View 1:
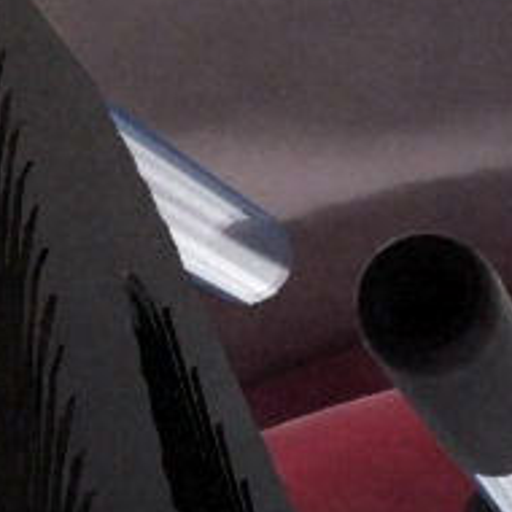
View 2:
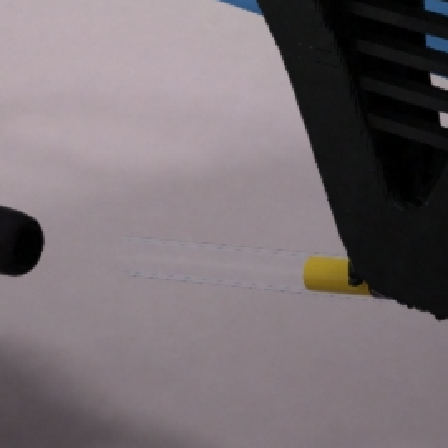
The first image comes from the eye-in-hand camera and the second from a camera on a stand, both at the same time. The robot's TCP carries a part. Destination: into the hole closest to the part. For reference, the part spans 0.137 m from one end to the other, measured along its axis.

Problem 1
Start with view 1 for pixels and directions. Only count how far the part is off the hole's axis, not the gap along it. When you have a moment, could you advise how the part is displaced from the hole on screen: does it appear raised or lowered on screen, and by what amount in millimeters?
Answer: Lowered, 1 mm
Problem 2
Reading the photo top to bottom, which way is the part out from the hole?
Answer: Toward the bottom
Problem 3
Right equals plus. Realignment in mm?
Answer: 8 mm
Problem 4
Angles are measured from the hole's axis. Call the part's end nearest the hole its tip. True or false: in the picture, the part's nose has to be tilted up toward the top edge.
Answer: False
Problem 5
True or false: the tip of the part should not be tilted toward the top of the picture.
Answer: True
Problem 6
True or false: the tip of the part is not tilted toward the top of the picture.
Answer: False
